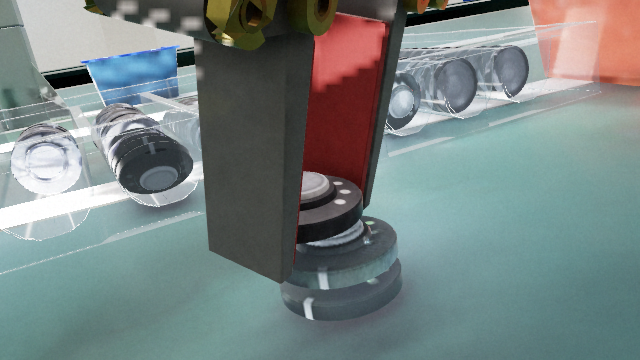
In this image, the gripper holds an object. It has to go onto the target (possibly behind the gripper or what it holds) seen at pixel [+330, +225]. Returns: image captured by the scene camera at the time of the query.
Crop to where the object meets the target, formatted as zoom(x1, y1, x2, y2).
zoom(180, 120, 410, 350)
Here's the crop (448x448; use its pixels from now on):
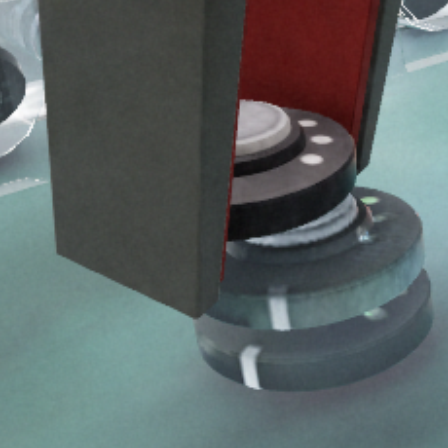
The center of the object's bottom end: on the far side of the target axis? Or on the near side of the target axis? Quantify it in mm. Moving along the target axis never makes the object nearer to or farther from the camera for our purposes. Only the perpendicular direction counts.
2 mm to the far side
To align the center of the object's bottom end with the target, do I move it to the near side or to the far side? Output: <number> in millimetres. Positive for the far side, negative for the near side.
-2
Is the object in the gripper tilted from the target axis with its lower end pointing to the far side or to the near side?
far side
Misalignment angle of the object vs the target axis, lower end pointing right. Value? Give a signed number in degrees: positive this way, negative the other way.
-4
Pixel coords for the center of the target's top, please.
[294, 205]
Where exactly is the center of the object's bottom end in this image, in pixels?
[233, 182]
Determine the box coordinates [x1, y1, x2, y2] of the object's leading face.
[109, 134, 356, 243]
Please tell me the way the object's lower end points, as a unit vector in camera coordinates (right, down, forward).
[0.07, 0.93, 0.37]
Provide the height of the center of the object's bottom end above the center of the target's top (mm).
4
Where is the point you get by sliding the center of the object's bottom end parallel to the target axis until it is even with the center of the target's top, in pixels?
[237, 208]
